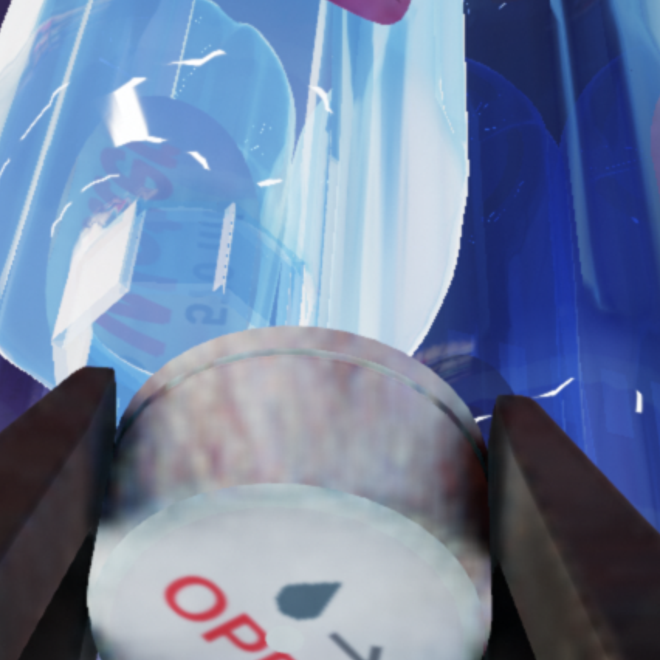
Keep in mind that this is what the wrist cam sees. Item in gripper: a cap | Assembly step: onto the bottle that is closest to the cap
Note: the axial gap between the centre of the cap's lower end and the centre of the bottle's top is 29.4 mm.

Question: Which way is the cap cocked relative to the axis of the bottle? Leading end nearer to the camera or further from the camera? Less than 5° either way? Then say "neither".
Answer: neither
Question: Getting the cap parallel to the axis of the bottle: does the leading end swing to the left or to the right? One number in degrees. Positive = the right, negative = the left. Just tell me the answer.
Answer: -0.1
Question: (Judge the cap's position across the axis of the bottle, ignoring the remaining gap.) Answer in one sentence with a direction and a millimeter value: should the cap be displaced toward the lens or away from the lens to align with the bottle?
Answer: It should be displaced 14.4 mm away from the lens.
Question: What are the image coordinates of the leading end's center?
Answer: x=298, y=475
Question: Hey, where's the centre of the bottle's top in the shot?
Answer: x=175, y=385
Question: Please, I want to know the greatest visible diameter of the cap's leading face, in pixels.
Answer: 377
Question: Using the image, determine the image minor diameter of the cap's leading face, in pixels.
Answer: 287
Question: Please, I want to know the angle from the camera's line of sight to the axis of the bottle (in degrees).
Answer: 37.2
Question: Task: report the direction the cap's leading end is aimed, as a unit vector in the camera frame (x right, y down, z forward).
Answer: [0.11, -0.65, 0.75]
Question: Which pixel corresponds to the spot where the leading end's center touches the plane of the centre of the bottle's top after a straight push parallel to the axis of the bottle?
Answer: x=314, y=284
